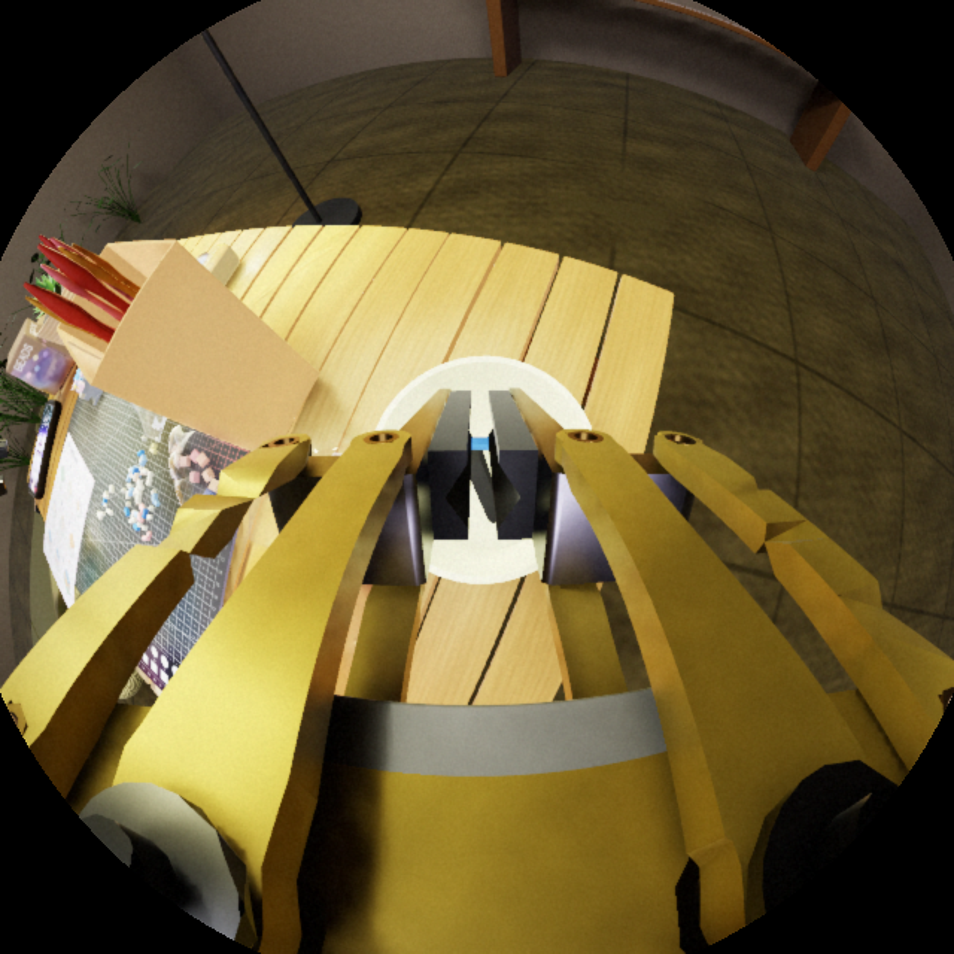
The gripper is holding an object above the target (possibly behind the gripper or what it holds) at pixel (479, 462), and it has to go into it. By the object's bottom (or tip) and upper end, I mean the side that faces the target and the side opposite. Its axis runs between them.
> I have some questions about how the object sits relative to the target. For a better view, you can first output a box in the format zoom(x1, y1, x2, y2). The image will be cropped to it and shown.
zoom(290, 280, 760, 750)
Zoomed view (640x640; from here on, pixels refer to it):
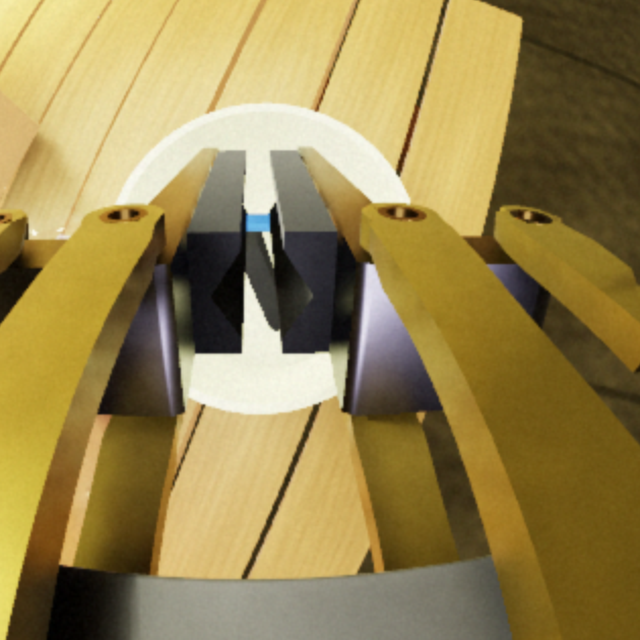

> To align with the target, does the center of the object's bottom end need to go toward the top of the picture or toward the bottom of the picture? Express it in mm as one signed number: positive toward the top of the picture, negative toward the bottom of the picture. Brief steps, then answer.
Bottom at (258, 224), target at (257, 248)
Gap along the axis ≈ 6.7 mm
Pushed straight in, it lands at (260, 230)
Its miss has a component of 17.9 px toward the top of the picture
Scale that way ≈ 3.31 px/mm
Offset = 17.9 / 3.31 = 5.4 mm
Final answer: -5.4

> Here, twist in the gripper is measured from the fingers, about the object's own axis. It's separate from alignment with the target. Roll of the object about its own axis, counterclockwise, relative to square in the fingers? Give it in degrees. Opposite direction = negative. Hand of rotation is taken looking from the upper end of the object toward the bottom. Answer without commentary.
-1

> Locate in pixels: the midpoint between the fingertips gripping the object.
(258, 187)

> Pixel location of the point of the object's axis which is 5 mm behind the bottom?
(258, 219)

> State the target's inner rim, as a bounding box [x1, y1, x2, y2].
[113, 111, 409, 403]

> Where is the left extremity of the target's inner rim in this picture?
(113, 252)

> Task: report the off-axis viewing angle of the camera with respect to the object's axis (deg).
15

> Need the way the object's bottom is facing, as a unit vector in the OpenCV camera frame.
[0.01, 0.18, 0.98]

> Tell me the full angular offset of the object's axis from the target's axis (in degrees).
6
